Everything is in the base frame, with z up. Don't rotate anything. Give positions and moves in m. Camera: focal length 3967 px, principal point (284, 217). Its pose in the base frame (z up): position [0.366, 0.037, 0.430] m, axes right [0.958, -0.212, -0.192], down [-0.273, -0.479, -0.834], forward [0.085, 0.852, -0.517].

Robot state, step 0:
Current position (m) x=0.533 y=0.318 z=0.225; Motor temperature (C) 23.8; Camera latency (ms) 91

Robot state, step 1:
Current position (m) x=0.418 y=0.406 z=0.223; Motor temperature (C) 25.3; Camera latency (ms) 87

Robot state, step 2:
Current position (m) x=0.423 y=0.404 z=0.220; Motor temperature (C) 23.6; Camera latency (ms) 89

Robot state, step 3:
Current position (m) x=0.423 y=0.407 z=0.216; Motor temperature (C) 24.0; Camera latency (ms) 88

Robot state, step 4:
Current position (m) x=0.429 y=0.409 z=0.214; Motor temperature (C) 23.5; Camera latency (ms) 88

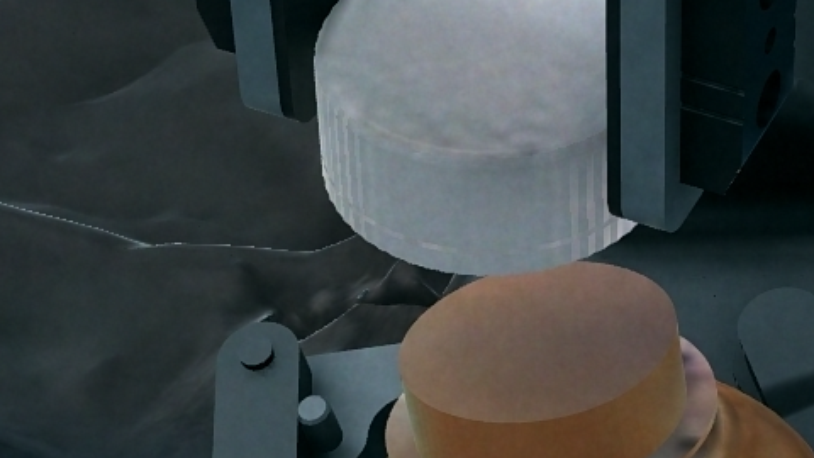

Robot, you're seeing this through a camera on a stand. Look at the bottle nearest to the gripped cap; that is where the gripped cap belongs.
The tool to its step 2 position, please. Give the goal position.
x=0.423 y=0.404 z=0.220
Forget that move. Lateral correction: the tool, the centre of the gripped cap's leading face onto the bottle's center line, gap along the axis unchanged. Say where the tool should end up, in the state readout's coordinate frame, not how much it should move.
x=0.429 y=0.407 z=0.214
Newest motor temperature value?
23.5 C
